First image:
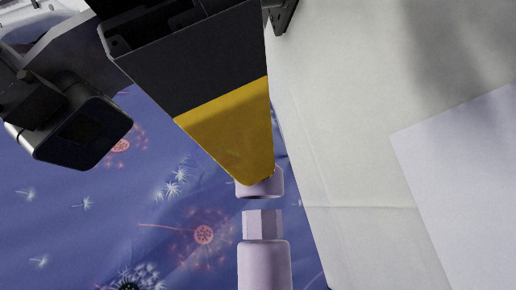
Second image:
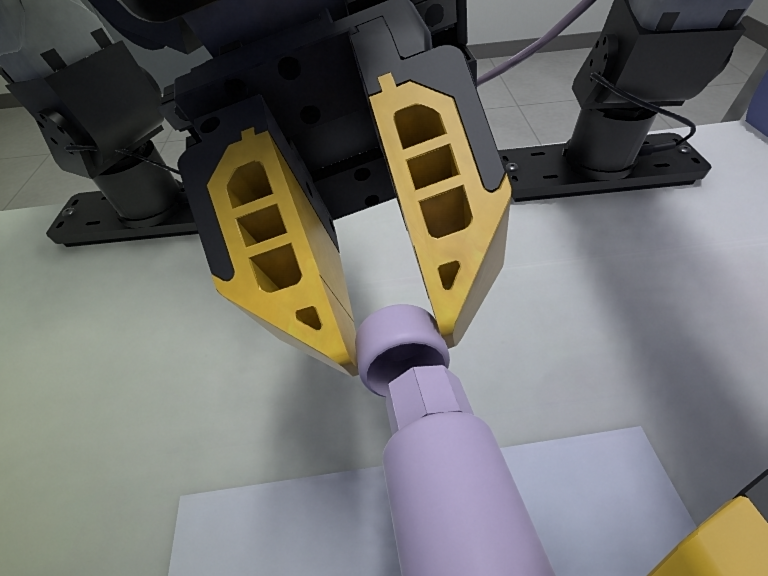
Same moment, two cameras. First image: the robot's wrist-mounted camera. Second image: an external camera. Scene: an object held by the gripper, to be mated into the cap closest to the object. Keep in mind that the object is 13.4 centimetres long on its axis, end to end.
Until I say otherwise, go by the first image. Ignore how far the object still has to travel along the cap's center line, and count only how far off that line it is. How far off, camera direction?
2 mm too close to the camera.
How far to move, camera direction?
2 mm away from the camera.
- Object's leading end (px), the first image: (261,210)
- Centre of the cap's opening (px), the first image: (260,197)
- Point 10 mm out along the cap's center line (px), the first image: (260,220)
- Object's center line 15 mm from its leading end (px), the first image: (263,248)
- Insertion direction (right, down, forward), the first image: [-0.04, -0.96, 0.27]
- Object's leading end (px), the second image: (422,391)
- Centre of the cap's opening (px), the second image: (406,371)
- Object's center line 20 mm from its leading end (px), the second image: (449,481)
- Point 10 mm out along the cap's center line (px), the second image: (415,408)
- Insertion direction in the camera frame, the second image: [-0.15, -0.59, 0.79]
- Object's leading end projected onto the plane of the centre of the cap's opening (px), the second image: (416,370)
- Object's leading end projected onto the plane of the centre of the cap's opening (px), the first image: (261,196)
